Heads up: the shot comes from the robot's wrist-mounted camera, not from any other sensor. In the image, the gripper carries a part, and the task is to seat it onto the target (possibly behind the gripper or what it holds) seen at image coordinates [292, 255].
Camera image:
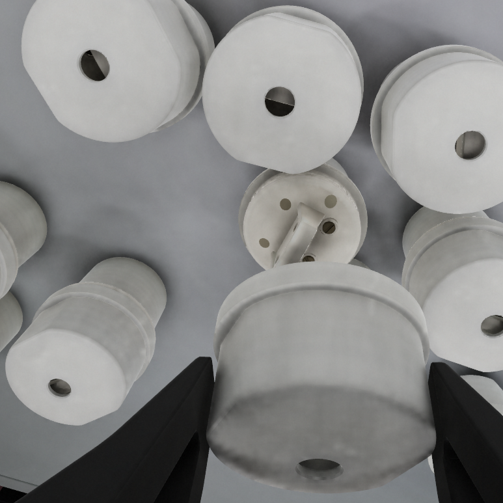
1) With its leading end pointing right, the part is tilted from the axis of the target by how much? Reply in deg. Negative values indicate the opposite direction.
-1
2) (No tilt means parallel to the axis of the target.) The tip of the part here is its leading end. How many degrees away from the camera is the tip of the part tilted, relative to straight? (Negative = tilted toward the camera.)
-16°
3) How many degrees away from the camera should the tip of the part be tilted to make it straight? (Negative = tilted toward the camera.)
16°
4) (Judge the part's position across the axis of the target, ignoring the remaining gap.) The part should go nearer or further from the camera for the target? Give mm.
Further, 1 mm.
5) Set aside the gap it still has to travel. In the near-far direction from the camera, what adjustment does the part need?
Move it farther from the camera.
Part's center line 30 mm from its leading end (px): [319, 463]
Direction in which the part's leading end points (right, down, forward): [0.04, -0.61, 0.79]
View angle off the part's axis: 54°
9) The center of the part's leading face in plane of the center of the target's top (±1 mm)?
No
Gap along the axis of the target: 39 mm
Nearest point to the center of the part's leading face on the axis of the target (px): [282, 332]
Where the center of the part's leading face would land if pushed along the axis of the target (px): [321, 256]
